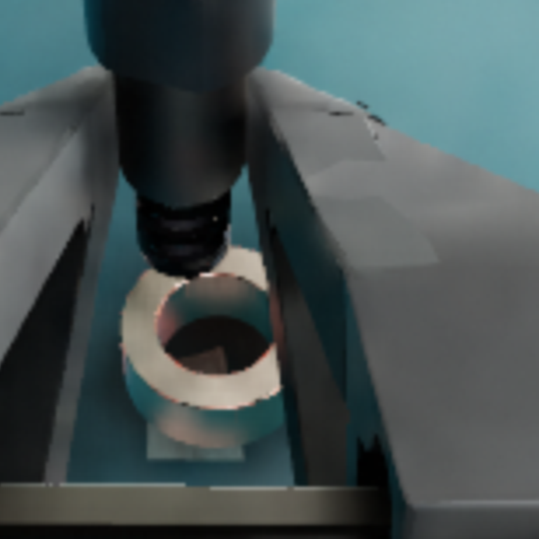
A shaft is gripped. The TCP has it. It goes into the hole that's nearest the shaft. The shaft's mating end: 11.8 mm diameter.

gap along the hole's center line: 6 mm
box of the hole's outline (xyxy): [157, 274, 276, 374]

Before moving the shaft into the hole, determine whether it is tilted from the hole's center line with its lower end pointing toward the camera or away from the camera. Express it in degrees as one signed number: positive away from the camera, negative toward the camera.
1
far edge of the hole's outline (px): (215, 274)
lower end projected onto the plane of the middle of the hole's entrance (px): (185, 272)

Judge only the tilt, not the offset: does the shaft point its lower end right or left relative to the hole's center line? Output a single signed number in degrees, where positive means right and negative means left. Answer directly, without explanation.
-1
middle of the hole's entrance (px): (216, 323)
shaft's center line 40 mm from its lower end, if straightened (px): (174, 25)
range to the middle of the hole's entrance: 17.4 cm
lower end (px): (184, 248)

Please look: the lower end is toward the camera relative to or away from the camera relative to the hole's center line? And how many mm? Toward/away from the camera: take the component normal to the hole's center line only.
away, 8 mm

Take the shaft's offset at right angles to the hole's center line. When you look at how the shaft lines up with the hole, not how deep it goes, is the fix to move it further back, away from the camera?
No
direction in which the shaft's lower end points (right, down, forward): [-0.03, 0.62, 0.78]
